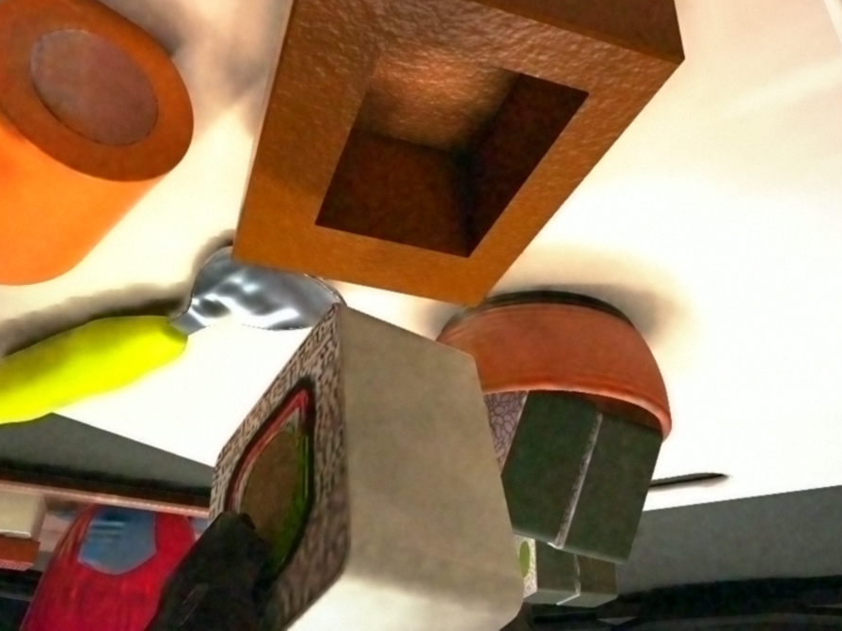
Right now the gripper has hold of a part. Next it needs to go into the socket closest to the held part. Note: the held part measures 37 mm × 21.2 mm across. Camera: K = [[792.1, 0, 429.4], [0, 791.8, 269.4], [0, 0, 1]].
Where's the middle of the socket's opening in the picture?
(435, 166)

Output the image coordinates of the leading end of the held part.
(338, 403)

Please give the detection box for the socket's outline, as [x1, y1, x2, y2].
[313, 34, 590, 258]

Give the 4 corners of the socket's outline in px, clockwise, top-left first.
(388, 34), (590, 92), (468, 258), (313, 224)

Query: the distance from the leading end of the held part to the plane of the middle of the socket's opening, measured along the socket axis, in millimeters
30.4

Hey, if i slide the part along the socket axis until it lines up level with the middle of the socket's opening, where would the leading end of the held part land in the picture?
(356, 227)

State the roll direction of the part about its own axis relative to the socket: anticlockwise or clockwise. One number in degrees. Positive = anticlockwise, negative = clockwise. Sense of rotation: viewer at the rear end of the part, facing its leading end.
-16

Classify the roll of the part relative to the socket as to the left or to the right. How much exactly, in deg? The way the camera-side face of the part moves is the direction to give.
16° right

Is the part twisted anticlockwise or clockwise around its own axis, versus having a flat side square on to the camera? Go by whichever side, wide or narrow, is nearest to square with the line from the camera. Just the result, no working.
Clockwise

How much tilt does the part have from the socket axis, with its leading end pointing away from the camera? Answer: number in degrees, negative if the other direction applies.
19

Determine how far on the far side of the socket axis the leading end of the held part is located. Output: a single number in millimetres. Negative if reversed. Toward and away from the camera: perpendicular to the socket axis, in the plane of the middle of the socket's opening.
17.3

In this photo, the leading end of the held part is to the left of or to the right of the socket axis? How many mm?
11.5 mm left

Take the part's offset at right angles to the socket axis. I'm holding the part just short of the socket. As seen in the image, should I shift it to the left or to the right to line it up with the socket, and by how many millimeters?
To the right, 11.5 mm

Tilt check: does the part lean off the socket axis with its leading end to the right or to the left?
Left

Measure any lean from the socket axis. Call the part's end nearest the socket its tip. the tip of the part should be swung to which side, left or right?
right

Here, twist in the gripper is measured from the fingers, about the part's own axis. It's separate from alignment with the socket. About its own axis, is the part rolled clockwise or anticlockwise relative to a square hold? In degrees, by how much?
1° clockwise
